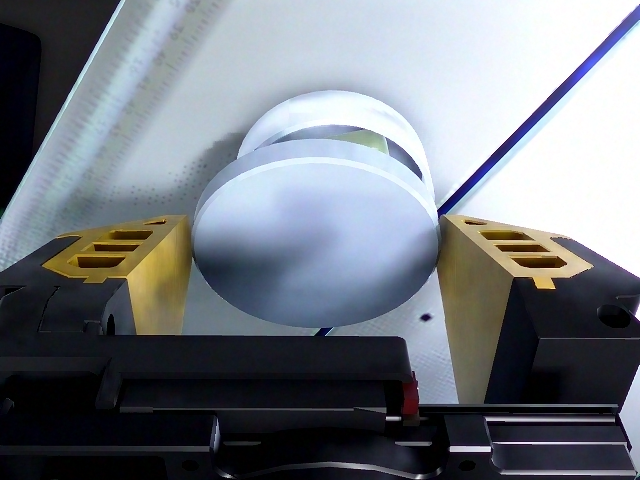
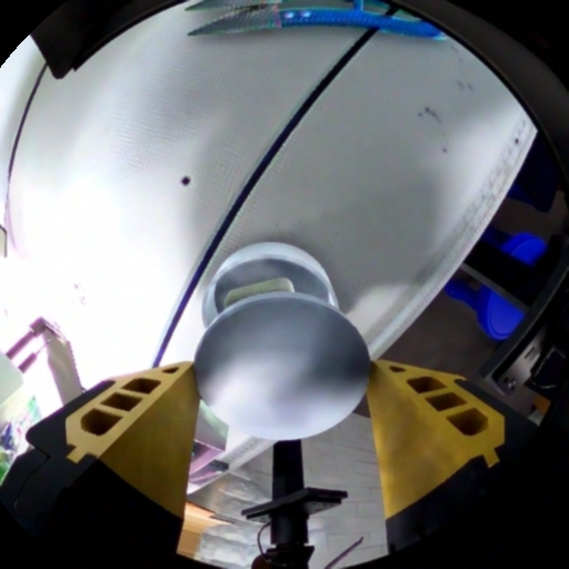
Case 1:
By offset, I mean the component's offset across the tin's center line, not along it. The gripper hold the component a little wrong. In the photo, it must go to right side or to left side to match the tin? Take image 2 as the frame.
Left side
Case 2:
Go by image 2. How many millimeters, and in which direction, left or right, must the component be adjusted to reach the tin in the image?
6.0 mm, left
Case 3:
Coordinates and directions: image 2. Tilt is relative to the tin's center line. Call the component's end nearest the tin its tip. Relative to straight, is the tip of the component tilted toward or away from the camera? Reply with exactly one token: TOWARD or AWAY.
AWAY
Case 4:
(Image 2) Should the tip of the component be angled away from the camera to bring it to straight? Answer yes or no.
no
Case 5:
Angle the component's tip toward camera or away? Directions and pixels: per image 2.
toward
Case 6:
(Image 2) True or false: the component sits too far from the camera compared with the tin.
True
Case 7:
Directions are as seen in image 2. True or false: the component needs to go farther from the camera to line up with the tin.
False
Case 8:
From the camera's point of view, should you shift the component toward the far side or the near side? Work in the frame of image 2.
The near side
